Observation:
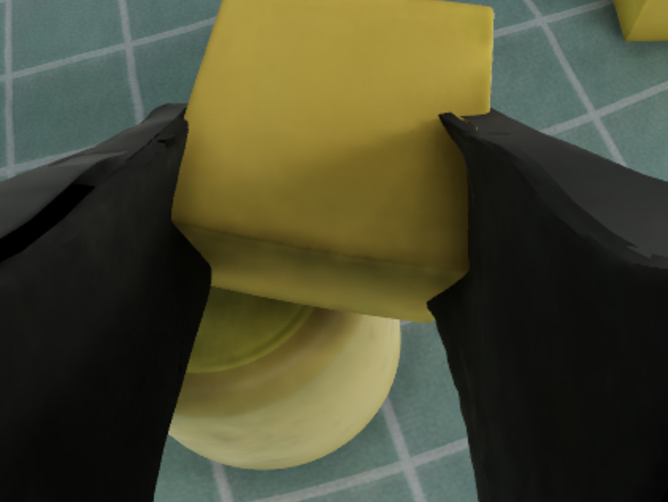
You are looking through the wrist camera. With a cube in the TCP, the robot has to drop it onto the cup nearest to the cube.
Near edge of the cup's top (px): (245, 399)
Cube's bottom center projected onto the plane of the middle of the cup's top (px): (339, 213)
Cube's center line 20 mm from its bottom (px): (338, 156)
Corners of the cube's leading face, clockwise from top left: (257, 97), (456, 126), (432, 324), (207, 285)
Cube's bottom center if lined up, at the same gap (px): (195, 236)
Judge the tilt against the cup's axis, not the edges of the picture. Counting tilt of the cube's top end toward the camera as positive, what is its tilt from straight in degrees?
3°
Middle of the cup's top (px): (199, 243)
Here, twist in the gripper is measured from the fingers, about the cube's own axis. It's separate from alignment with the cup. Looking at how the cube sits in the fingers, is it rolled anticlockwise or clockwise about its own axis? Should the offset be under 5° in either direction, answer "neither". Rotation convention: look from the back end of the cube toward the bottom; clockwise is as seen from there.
Clockwise
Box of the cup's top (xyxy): [49, 105, 363, 404]
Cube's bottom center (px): (338, 205)
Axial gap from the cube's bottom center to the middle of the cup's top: 3.7 mm
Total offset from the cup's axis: 23.4 mm
